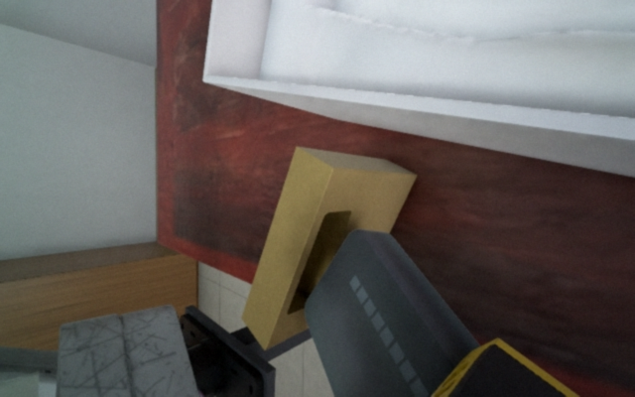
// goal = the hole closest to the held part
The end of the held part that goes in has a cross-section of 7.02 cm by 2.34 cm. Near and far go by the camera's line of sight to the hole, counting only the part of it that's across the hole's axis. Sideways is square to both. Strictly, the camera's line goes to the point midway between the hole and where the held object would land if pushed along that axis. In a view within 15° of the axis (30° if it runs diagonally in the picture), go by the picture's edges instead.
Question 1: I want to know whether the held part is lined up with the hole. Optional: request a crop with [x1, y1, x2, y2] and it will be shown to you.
[240, 110, 510, 380]
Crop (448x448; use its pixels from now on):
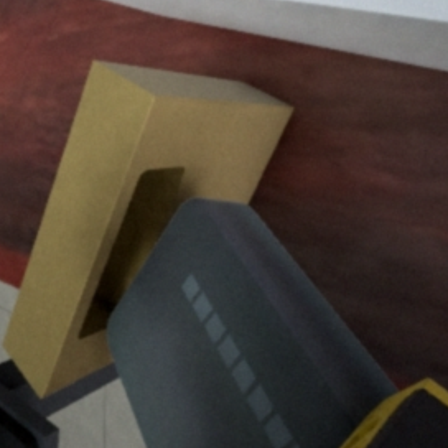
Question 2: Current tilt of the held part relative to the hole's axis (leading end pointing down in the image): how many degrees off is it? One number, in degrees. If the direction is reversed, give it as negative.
-18
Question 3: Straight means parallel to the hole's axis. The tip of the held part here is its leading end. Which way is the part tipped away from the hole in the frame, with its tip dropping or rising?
rising
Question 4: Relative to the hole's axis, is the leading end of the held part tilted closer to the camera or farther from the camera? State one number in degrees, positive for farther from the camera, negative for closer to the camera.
9
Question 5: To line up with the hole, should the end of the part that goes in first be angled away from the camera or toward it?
toward
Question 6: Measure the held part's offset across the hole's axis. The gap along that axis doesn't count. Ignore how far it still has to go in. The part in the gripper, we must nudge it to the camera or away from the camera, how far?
To the camera, 4.3 mm.
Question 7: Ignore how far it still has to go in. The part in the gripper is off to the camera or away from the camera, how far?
Away from the camera, 4.3 mm.
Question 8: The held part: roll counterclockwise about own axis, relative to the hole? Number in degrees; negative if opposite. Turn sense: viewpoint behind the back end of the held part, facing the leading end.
-1
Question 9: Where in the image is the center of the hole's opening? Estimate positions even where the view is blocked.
(130, 255)
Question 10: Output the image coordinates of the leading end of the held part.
(166, 263)
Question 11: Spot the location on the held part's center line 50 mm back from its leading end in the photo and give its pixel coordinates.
(242, 402)
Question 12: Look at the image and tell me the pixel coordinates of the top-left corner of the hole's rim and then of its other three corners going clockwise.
(141, 170), (187, 166), (121, 321), (75, 341)
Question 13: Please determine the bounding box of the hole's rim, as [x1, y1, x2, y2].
[75, 166, 187, 341]
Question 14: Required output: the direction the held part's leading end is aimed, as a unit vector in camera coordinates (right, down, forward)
[-0.36, -0.59, 0.72]
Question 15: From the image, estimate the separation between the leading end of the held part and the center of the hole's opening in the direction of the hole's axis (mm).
10.8 mm
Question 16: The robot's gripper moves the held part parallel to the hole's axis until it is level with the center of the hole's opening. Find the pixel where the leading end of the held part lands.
(145, 245)
